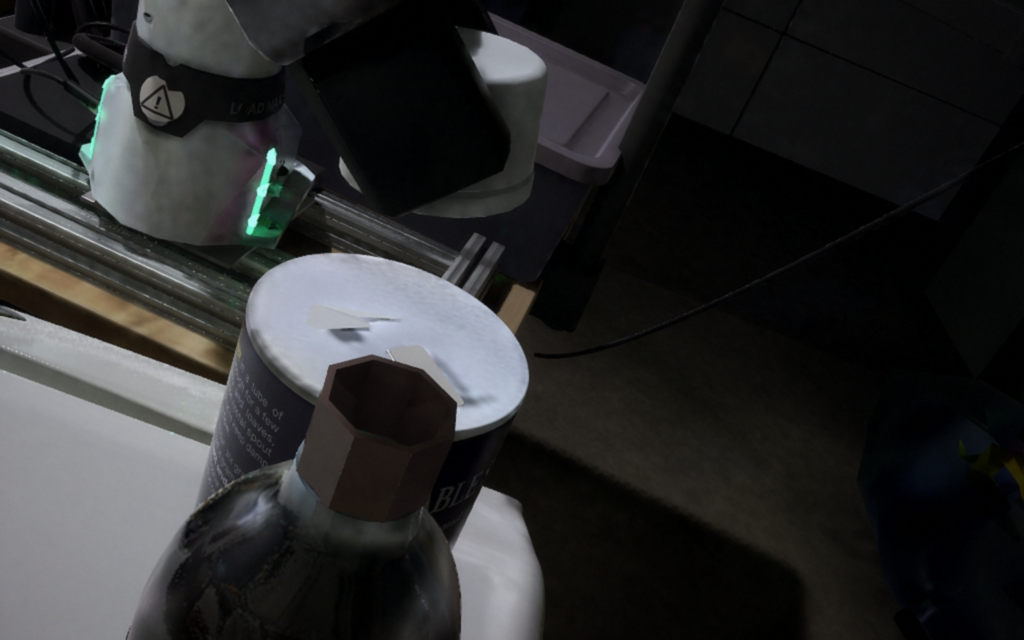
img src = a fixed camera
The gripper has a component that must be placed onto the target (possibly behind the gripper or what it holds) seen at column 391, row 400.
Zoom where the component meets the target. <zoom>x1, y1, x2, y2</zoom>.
<zoom>40, 60, 620, 640</zoom>
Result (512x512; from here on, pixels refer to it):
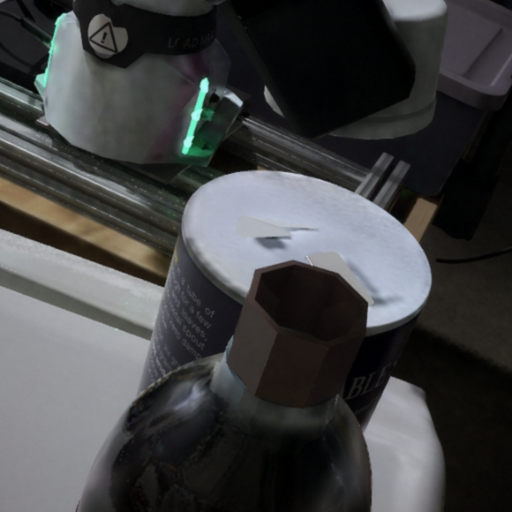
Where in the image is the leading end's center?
(350, 102)
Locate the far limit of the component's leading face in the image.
(362, 72)
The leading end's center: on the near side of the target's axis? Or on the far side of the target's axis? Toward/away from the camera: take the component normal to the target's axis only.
Far side
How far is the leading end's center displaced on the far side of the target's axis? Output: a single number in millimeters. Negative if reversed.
+8.4
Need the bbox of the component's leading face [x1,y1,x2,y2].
[264, 69, 432, 140]
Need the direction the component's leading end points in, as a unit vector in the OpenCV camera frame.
[-0.15, 0.84, 0.51]
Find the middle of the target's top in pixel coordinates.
(310, 300)
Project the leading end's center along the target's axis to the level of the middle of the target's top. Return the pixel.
(290, 267)
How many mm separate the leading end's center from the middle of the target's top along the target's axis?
38.9 mm
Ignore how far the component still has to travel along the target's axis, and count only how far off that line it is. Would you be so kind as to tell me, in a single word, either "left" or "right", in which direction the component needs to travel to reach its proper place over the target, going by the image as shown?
right
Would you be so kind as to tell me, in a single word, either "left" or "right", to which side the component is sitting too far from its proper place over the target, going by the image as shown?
left
